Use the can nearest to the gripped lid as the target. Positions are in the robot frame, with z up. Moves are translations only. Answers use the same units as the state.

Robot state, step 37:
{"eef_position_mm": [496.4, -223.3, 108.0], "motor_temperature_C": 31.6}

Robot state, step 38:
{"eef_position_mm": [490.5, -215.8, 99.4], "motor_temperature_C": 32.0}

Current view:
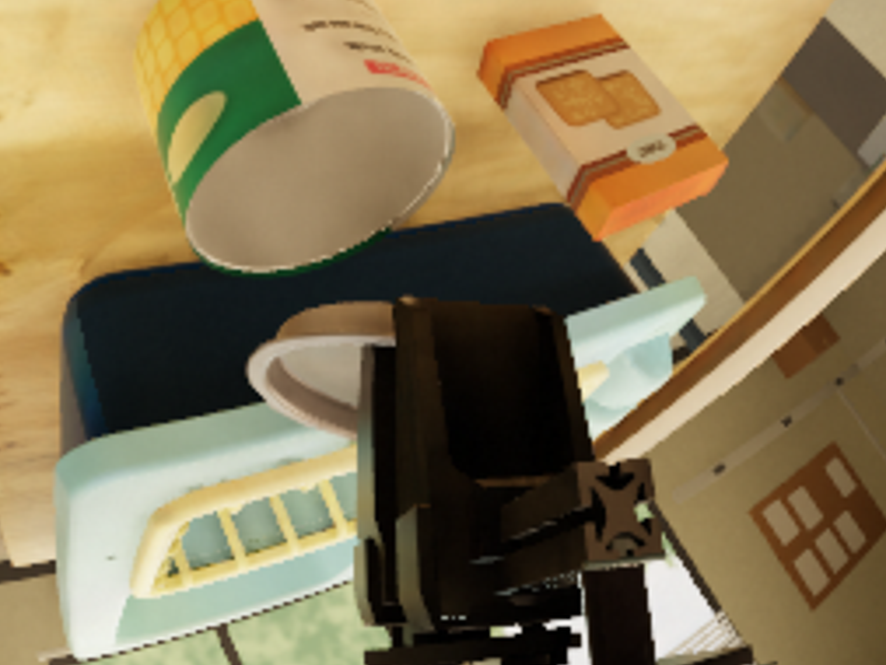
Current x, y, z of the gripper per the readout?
[490.5, -215.8, 99.4]

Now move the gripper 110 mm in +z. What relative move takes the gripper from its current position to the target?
[0.0, 0.0, 110.0]

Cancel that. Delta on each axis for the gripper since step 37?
[-5.9, 7.5, -8.6]
